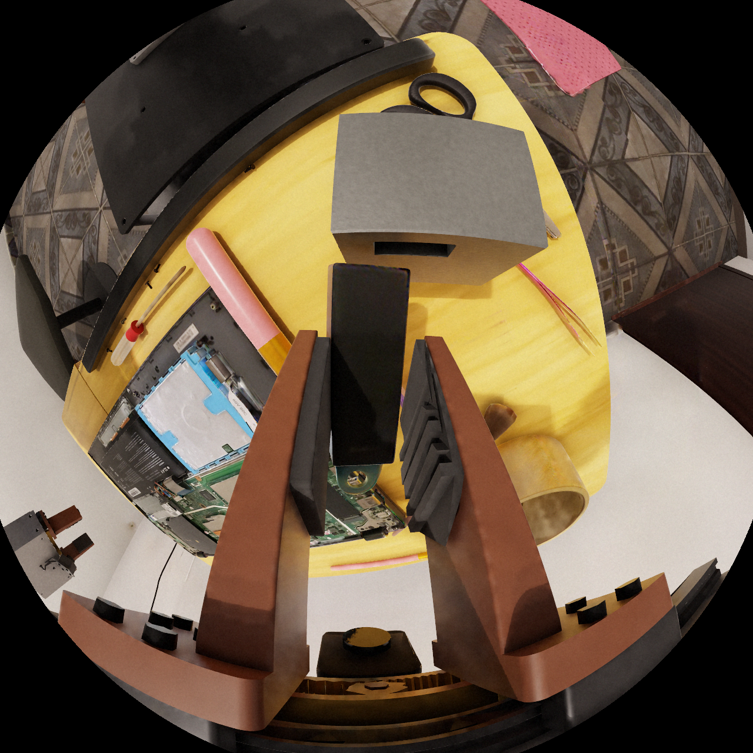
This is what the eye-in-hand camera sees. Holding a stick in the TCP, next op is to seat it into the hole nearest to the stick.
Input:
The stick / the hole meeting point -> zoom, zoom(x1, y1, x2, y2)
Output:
zoom(130, 220, 550, 640)
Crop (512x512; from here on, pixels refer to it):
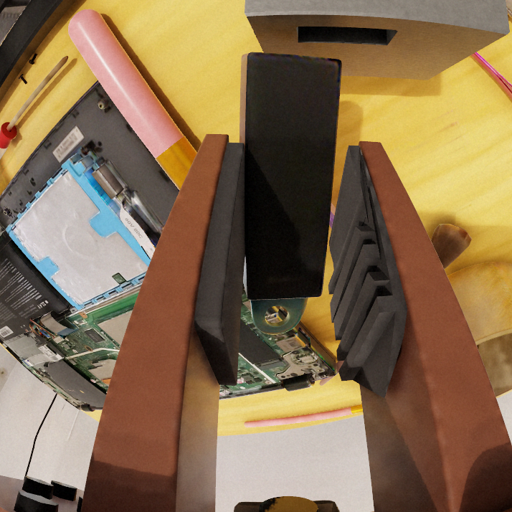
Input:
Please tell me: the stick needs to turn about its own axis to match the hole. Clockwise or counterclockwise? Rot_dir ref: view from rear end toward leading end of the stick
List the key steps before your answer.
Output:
Across its leading end, its midline runs from (244, 52) to (334, 58)
Matched to the hole, that would run from (244, 53) to (337, 58)
So it's rolled about 19° clockwise
Answer: counterclockwise
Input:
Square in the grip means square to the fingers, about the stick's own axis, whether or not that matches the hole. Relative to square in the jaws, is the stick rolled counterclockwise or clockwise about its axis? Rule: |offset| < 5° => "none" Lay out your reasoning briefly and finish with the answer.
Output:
Across its leading end, its midline runs from (244, 52) to (334, 58)
Square in the fingers, that would run from (244, 52) to (337, 58)
So it's rolled about 13° clockwise
Answer: clockwise
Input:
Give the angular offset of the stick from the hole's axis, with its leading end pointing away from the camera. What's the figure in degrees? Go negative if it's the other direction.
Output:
-14
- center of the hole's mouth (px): (345, 35)
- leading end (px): (290, 54)
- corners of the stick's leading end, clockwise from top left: (241, 53), (247, 51), (343, 58), (326, 58)
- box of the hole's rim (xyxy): [296, 26, 398, 45]
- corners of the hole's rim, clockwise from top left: (296, 26), (398, 30), (387, 45), (298, 42)
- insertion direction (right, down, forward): [0.00, -0.99, -0.12]
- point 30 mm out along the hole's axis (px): (345, 187)
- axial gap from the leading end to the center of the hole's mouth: 4.3 mm
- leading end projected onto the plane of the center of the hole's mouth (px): (291, 34)
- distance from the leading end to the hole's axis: 10.7 mm
